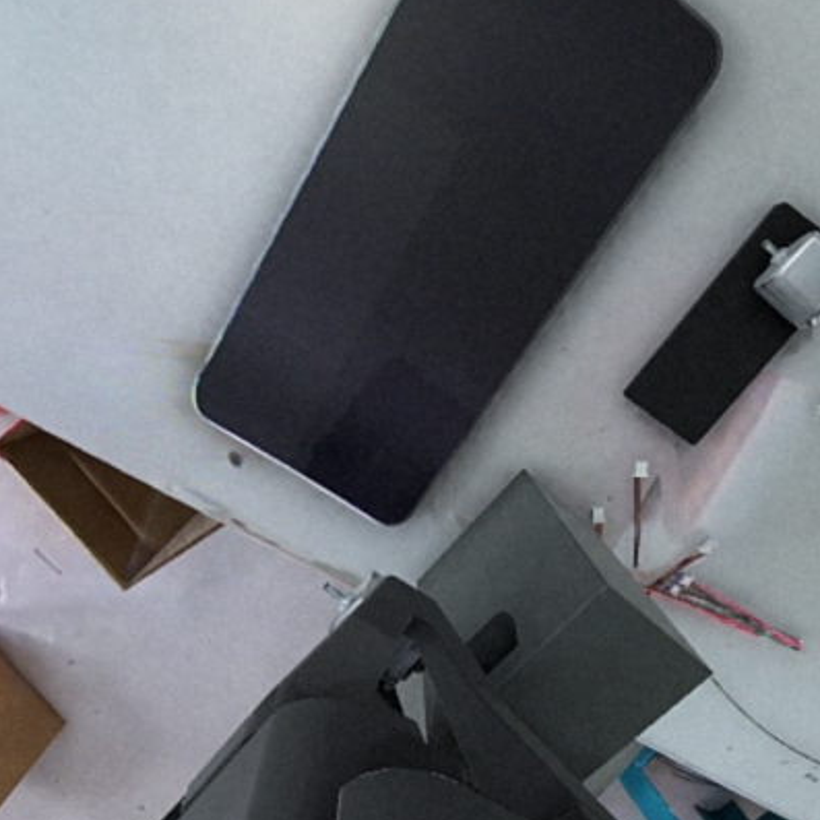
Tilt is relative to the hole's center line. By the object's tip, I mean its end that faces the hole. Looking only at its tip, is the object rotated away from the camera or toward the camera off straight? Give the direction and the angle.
Toward the camera, 5°
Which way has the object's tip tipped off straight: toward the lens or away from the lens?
Toward the lens, by 5°.
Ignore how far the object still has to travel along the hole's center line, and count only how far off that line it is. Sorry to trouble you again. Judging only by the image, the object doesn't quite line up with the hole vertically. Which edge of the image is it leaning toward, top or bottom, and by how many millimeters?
Bottom, 9 mm
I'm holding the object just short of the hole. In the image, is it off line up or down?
down
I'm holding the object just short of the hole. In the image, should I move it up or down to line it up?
up
